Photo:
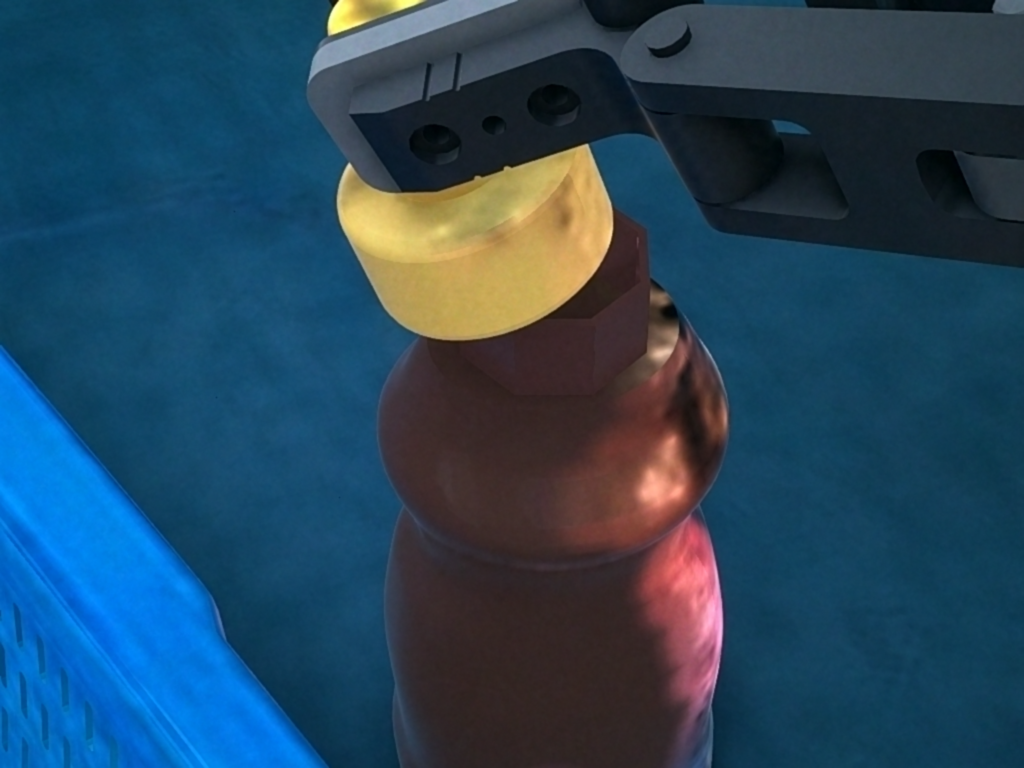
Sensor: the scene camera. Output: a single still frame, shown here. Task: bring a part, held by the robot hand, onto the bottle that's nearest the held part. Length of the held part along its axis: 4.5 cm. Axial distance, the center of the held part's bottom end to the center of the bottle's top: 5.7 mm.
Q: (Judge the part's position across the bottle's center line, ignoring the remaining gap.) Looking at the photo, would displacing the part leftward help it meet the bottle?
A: No
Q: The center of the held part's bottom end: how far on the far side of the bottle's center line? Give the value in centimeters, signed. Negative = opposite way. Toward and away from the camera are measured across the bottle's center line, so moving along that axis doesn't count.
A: -0.52
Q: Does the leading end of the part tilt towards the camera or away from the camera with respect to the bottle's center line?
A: towards
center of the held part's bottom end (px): [497, 254]
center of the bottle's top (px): [554, 256]
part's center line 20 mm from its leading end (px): [449, 150]
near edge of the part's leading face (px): [495, 341]
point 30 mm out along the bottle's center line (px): [555, 98]
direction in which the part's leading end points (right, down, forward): [0.32, 0.66, 0.68]
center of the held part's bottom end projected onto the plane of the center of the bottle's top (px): [497, 282]
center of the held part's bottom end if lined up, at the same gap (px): [554, 228]
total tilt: 18°
